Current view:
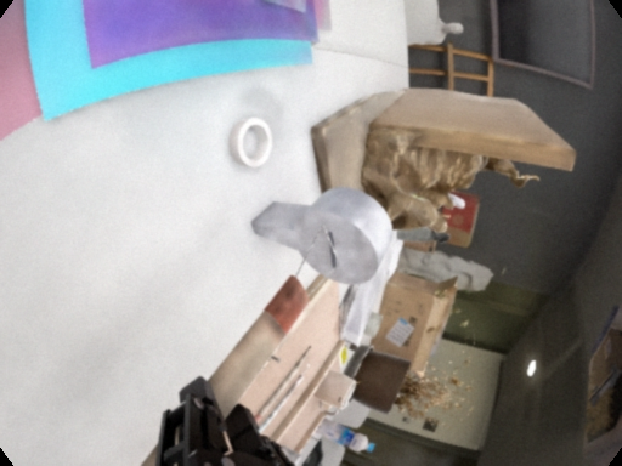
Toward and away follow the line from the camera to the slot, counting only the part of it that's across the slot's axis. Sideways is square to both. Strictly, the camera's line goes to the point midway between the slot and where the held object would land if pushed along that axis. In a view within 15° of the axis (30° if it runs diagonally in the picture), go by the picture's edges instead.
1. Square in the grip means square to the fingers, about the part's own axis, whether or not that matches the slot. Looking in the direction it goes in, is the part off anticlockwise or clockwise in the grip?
clockwise
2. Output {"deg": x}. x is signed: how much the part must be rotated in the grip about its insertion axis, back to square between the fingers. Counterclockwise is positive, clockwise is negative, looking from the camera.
{"deg": 8}
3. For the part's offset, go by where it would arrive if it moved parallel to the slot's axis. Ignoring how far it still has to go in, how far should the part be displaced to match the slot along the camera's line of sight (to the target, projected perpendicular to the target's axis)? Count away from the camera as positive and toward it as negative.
+12 mm
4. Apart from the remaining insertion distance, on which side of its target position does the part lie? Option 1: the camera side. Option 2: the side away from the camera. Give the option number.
1
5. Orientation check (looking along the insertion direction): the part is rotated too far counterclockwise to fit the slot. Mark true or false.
True
